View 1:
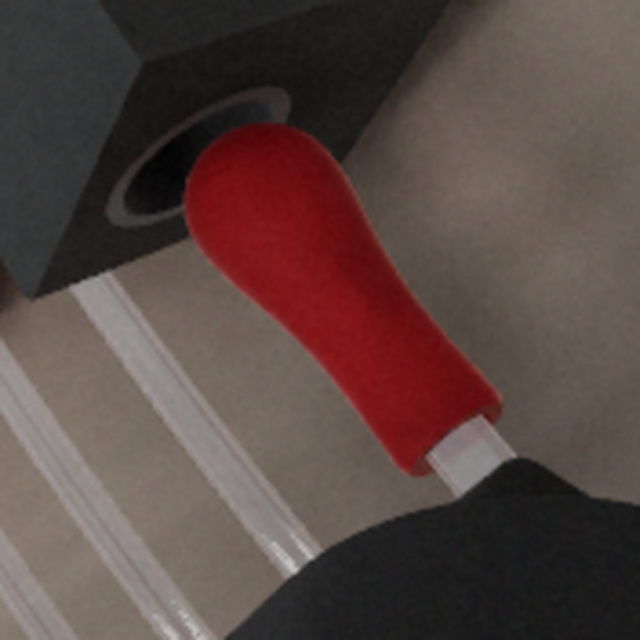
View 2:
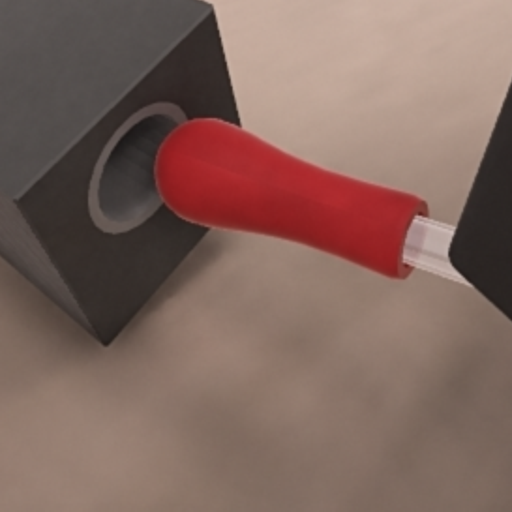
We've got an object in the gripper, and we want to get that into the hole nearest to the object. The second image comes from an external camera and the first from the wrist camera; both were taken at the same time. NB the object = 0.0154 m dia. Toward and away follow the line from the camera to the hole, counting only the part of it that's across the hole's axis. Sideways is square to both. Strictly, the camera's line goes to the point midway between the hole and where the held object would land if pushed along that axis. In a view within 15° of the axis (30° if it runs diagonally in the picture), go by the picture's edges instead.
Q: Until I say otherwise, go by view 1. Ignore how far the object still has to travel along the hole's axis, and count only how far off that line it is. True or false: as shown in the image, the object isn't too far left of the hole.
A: True
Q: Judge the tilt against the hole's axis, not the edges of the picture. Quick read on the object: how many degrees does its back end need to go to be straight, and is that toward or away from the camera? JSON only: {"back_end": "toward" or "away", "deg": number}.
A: {"back_end": "away", "deg": 10}
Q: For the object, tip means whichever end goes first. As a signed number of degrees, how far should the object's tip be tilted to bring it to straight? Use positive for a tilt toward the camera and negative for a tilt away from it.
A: +10°
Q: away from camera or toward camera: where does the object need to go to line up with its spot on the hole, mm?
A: away from camera, 2.8 mm
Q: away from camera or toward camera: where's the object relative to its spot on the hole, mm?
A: toward camera, 2.8 mm
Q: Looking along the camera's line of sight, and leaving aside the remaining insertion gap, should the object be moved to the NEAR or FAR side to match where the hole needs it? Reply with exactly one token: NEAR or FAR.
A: FAR
